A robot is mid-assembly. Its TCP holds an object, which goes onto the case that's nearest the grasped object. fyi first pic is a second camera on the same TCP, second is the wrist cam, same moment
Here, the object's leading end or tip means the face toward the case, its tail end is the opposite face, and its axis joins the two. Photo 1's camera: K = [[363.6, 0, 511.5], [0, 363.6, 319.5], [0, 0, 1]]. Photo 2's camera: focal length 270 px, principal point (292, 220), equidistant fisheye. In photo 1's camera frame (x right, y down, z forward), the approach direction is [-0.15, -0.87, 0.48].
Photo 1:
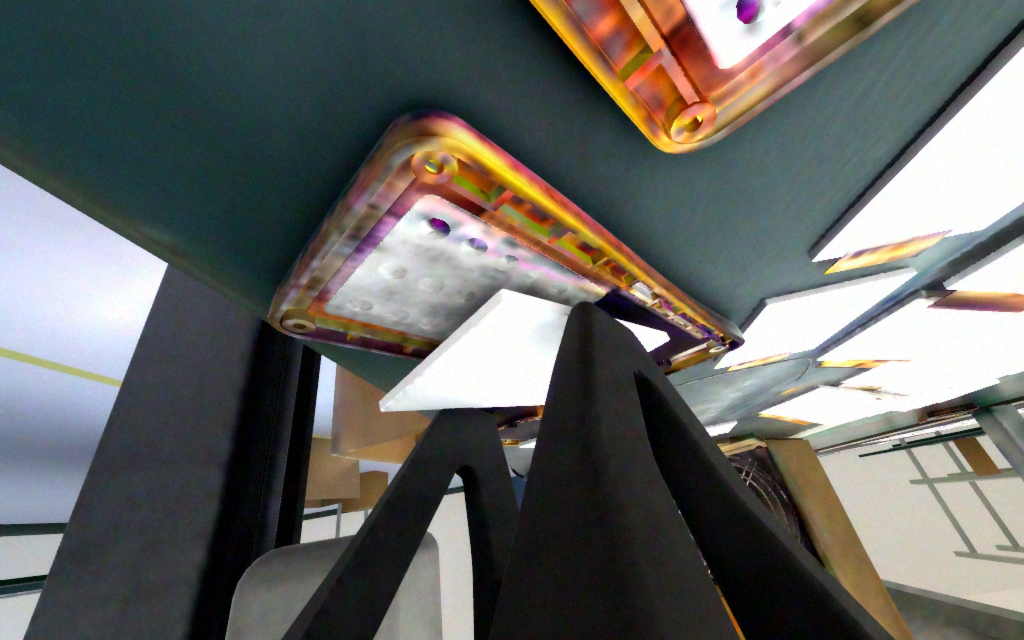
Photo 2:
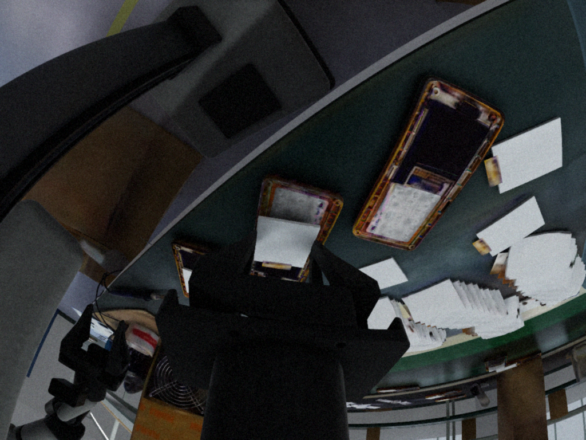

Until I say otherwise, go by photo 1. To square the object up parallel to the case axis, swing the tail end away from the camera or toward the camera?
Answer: toward
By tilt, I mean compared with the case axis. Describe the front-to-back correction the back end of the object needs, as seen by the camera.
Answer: Leaning toward the camera
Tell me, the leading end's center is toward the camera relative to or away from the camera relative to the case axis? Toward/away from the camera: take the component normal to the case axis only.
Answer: toward
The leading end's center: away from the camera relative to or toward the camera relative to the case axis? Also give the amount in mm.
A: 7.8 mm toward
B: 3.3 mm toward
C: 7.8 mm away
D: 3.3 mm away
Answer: A
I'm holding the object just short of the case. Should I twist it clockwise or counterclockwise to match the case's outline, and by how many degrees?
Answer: Clockwise, 2 degrees.
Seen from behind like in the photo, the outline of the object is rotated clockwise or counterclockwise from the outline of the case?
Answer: counterclockwise
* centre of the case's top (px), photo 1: (567, 340)
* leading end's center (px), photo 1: (536, 362)
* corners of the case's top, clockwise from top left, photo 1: (408, 102), (750, 344), (606, 398), (255, 332)
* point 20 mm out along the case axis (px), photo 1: (586, 416)
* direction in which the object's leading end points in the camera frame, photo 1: [-0.29, -0.84, 0.46]
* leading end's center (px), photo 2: (283, 243)
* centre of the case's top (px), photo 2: (285, 245)
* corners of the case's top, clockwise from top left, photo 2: (261, 174), (347, 197), (301, 290), (245, 276)
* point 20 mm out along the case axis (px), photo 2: (281, 266)
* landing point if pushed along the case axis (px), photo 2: (285, 236)
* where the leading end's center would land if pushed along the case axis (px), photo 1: (531, 334)
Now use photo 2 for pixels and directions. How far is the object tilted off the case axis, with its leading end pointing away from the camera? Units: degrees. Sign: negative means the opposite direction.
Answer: -6
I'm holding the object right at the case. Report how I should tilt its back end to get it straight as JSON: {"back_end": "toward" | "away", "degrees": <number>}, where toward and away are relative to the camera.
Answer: {"back_end": "toward", "degrees": 6}
